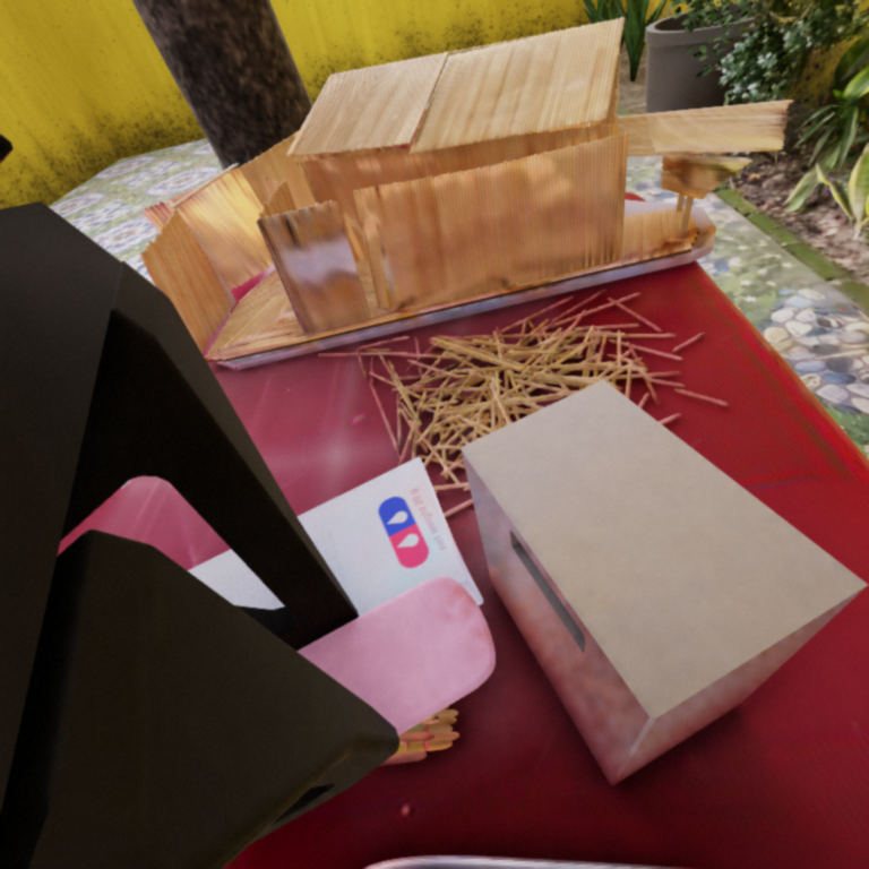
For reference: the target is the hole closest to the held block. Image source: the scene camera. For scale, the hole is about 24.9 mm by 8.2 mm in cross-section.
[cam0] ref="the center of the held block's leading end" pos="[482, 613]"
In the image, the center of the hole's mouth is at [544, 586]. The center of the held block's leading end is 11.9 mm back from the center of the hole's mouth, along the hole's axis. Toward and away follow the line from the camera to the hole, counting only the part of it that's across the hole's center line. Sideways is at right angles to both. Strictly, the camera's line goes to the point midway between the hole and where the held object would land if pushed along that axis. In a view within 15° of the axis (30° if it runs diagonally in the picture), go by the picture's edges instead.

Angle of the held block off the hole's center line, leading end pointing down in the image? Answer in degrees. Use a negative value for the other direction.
-1
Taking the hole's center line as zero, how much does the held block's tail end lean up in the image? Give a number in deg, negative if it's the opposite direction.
-1
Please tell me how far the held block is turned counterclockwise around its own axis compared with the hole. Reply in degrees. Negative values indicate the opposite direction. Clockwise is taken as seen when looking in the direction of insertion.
-14
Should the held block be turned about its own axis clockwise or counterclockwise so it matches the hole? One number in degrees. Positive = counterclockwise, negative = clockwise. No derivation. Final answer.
14
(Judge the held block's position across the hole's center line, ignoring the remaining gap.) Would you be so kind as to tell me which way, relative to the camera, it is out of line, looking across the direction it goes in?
Away from the camera
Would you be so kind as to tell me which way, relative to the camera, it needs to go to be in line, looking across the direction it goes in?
Toward the camera
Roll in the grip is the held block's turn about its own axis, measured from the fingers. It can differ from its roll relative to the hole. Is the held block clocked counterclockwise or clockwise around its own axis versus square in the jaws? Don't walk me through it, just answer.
clockwise
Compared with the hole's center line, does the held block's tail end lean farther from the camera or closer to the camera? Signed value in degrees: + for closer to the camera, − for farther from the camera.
-1
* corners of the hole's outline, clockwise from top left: [509, 526], [585, 637], [583, 654], [512, 547]
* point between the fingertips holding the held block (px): [353, 689]
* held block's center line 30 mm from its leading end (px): [357, 685]
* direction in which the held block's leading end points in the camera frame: [0.89, -0.44, 0.14]
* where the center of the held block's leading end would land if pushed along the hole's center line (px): [529, 588]
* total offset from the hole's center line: 14.5 mm
